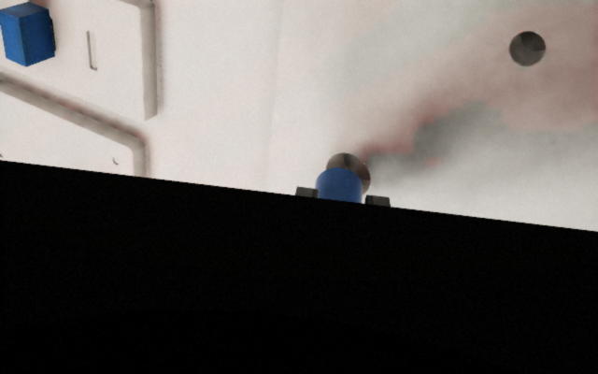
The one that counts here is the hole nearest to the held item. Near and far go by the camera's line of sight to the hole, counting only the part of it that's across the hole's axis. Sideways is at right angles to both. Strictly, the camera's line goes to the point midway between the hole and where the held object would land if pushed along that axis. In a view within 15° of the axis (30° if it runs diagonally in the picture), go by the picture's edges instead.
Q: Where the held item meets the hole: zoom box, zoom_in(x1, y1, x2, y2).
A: zoom_in(300, 120, 400, 220)
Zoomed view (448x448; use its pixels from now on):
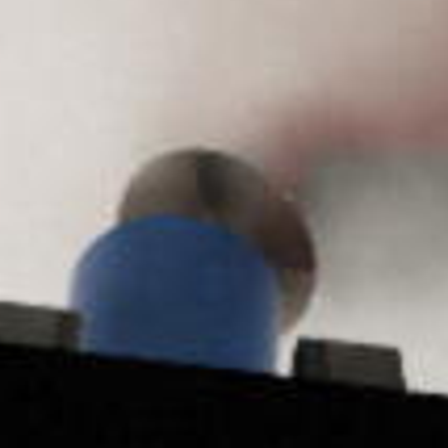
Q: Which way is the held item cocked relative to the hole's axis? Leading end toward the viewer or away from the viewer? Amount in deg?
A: Away, 6.3 deg
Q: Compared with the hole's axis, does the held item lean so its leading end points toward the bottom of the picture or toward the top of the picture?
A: Up
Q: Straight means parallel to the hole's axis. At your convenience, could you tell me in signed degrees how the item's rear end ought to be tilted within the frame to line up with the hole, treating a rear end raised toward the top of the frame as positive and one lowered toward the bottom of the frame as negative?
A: +24.2°
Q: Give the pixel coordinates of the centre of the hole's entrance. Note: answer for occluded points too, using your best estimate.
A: (213, 250)
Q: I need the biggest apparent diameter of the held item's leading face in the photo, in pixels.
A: 212 px
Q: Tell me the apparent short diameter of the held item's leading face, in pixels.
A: 162 px
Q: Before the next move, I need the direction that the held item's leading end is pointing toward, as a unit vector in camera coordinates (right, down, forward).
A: [0.11, -0.64, 0.76]
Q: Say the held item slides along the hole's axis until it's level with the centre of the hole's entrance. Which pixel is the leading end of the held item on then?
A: (215, 254)
